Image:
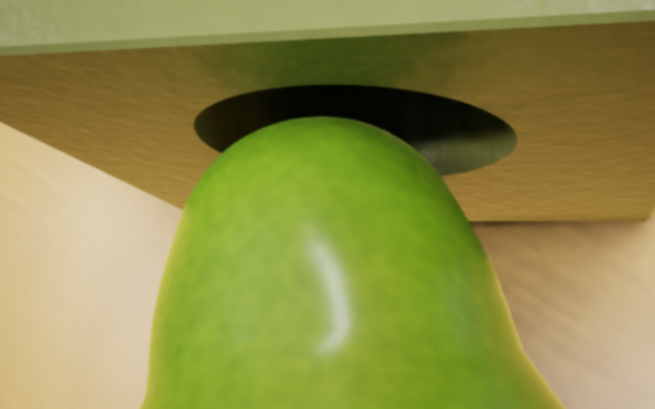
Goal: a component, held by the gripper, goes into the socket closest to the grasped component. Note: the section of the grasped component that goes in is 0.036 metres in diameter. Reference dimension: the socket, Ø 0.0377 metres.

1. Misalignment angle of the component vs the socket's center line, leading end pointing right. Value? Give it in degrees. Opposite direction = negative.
-10
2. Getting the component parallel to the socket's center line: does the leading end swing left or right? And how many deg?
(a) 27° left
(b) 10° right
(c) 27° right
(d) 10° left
b
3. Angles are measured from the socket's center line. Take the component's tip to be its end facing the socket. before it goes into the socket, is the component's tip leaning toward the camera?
no
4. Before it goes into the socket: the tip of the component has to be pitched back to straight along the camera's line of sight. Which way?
Toward the lens
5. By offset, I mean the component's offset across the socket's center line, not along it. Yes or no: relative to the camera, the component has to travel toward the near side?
No
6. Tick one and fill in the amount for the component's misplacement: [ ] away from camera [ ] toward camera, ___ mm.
Toward camera, 5 mm
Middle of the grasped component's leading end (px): (303, 135)
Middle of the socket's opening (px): (353, 141)
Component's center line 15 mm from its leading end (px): (320, 263)
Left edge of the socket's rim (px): (193, 132)
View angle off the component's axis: 66°
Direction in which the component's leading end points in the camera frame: [-0.14, -0.94, 0.31]
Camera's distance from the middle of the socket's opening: 9.4 cm
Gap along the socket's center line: 1 mm
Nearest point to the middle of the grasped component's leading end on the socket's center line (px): (353, 150)
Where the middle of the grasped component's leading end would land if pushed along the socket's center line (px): (304, 126)
